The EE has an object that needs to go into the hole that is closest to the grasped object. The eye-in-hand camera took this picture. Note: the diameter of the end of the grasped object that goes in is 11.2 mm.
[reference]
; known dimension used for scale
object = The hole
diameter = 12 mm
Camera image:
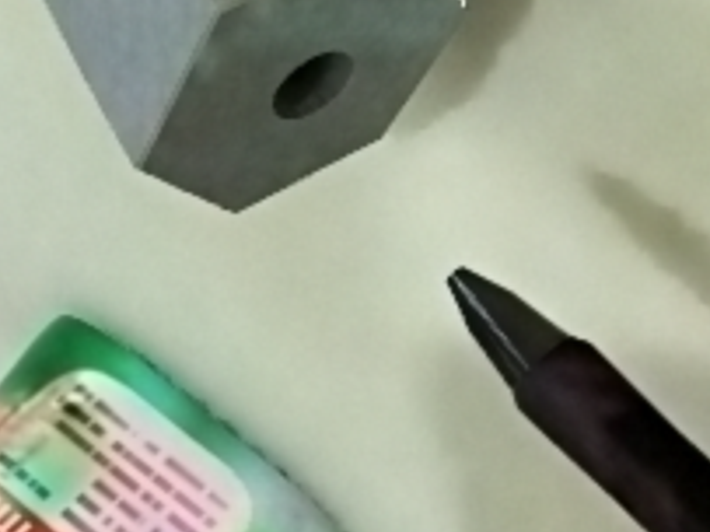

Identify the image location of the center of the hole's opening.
(313, 85)

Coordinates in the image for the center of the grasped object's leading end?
(454, 273)

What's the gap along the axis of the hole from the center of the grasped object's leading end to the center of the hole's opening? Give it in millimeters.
30.2 mm

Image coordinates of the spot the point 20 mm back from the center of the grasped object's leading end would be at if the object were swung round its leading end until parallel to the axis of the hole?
(566, 409)

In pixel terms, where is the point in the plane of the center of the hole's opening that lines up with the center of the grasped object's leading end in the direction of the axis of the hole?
(313, 86)

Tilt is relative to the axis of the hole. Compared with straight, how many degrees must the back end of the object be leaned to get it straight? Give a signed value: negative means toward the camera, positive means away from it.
-4.2°

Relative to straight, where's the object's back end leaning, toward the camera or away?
It's leaning away from the camera.

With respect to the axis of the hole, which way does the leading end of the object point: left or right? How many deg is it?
Left, 4.7 degrees
